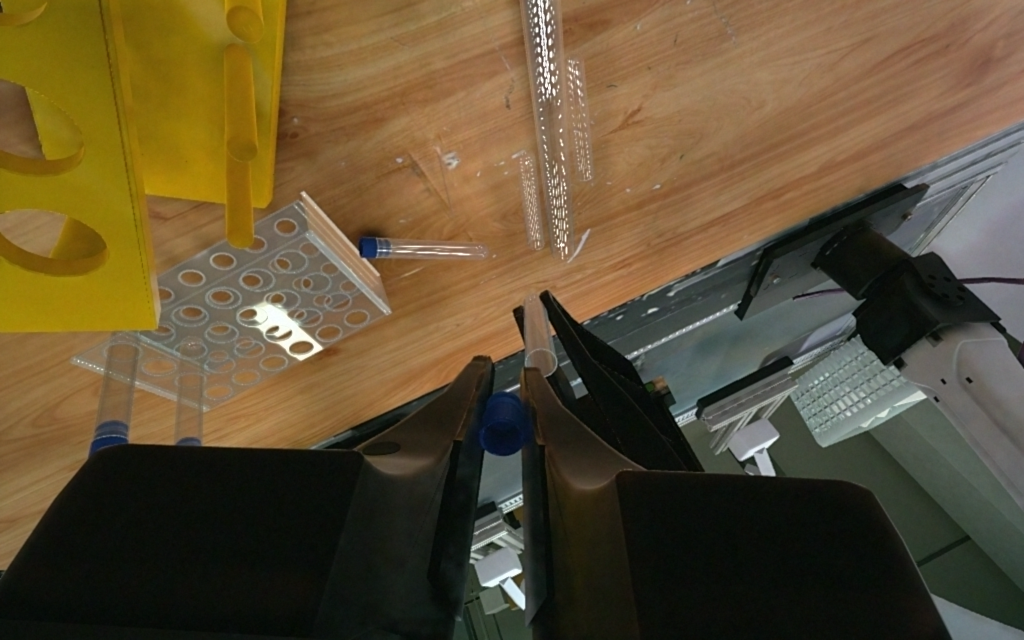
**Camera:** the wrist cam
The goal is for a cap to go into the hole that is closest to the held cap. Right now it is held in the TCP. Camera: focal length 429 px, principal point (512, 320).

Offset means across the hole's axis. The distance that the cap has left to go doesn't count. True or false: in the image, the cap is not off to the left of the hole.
False

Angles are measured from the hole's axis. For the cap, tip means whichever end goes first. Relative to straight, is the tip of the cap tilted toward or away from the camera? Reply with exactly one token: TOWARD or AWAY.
TOWARD

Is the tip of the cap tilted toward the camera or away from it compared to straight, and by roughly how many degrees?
Toward the camera, 2°

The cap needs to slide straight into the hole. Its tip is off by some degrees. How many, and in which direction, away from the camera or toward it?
2 degrees, toward the camera.

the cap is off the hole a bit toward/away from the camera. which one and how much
toward, 1.4 mm
